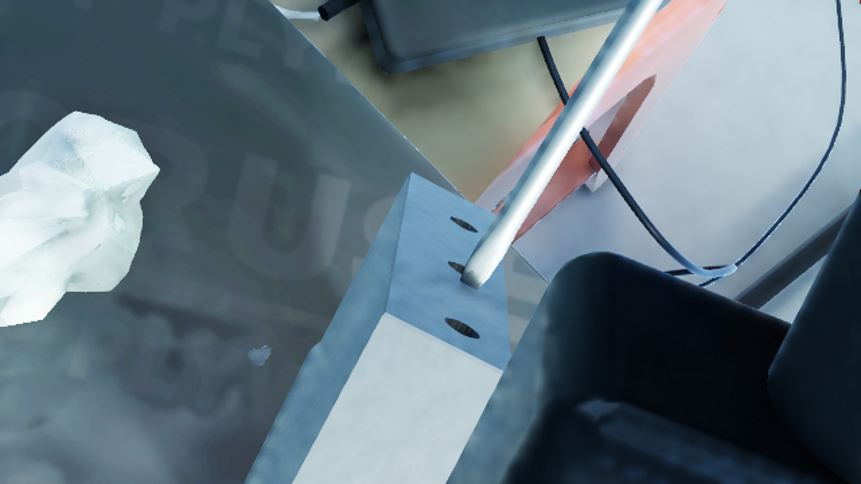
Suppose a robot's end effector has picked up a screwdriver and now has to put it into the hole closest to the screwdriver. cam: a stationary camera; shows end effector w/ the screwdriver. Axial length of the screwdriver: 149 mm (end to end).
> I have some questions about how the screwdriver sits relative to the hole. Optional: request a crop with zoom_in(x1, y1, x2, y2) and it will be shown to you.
zoom_in(370, 100, 650, 380)
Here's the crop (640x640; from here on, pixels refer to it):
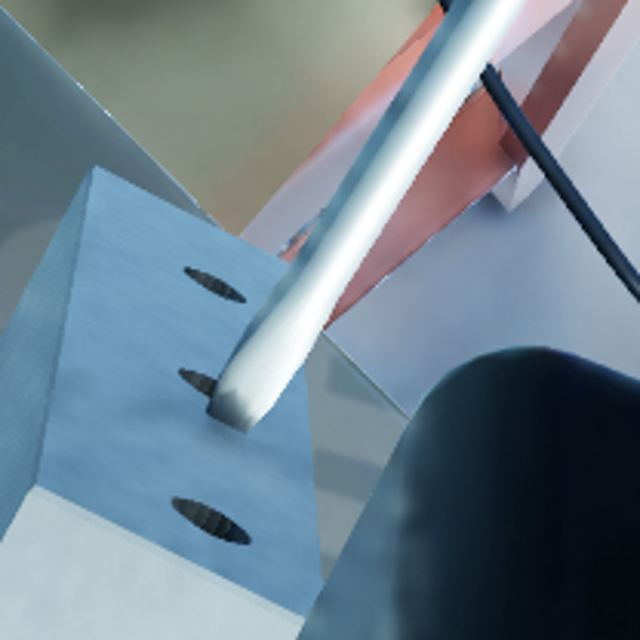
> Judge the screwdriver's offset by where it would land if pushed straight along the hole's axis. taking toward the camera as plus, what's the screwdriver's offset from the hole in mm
+9 mm
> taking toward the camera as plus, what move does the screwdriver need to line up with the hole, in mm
-9 mm
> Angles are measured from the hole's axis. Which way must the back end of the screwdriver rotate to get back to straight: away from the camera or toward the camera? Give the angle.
Away from the camera, 9°
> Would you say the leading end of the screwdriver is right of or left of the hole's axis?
Right
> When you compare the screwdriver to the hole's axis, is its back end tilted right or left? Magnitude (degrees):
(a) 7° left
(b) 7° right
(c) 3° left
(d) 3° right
d
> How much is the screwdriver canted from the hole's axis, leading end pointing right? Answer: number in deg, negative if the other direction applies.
-3
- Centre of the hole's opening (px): (213, 388)
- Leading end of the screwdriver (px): (225, 422)
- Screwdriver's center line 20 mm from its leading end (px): (362, 203)
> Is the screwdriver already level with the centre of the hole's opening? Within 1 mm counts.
Yes
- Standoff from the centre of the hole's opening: 1 mm
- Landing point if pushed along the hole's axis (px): (221, 430)
